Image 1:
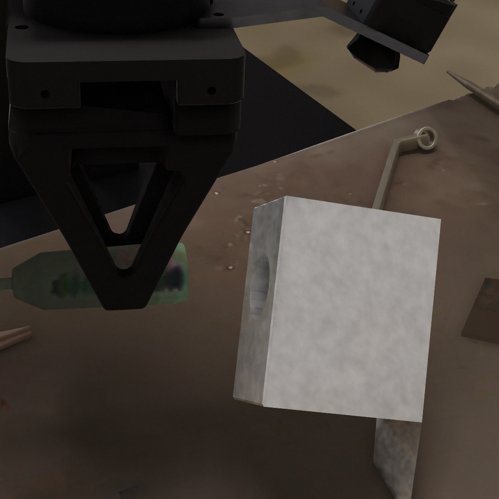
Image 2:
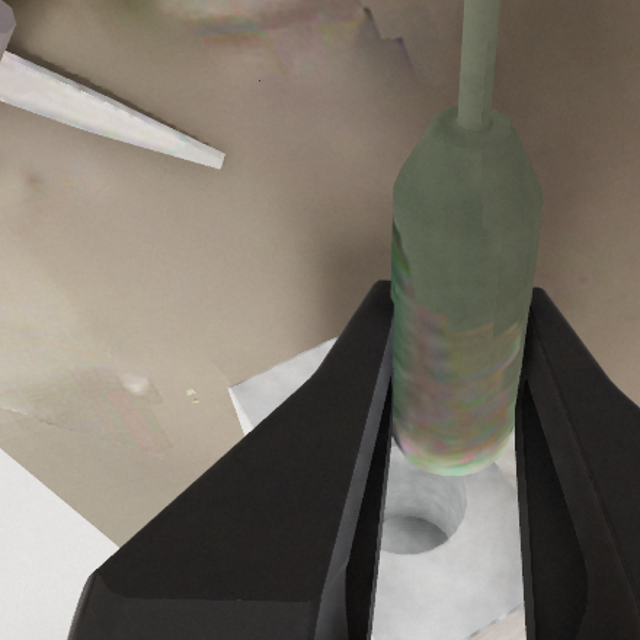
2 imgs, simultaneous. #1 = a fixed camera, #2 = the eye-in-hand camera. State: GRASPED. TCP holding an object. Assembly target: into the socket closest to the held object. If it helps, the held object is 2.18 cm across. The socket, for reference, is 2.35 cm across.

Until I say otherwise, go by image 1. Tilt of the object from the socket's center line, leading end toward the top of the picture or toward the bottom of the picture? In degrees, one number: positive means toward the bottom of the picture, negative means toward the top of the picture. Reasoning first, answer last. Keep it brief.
Leading end at (185, 271)
50 mm back along its center line: (41, 281)
If it were straight, that would be at (42, 253)
The difference has a component of 28.3 px toward the bottom of the picture
At about 2.92 px/mm, that's 28.3 / 2.92 = 9.7 mm
Its back end leans asin(9.7 / 50) = 11° that way, so its leading end points toward the top of the picture
Final answer: -11
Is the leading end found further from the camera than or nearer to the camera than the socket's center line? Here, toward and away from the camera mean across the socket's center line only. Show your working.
Image 1: leading end at (185, 271), socket at (259, 285)
Image 2: leading end at (450, 431), socket at (407, 498)
Let g be the gap along the axis, d the offset away from image 1's camera, and s the offset downward in image 1
s ≈ -1.6 mm
In image 1 it looks 26.4 mm out along the axis: 0.96 g + 0.27 d = 26.4
In image 2 it looks 7.4 mm across the axis (right is positive): 0.89 d - 0.45 s = 7.4
Solving: g = 25.4 mm, d = 7.5 mm
Final answer: Further
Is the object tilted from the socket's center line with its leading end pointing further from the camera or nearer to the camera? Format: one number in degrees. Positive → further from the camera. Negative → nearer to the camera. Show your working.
If it were straight, the object would be seen about 78° from end-on
It's seen about 84° from end-on
Its back end leans 84 - 78 = 6° further from the camera, so its leading end points nearer to the camera
Final answer: -6
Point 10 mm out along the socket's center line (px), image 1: (231, 282)
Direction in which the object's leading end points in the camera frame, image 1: [0.99, -0.06, 0.16]
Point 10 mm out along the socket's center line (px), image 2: (407, 477)
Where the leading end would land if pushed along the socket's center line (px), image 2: (444, 489)
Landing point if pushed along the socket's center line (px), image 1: (254, 280)
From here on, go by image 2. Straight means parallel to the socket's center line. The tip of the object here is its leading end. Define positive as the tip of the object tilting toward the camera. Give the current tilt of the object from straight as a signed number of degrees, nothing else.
13
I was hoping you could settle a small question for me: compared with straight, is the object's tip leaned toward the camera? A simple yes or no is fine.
Yes
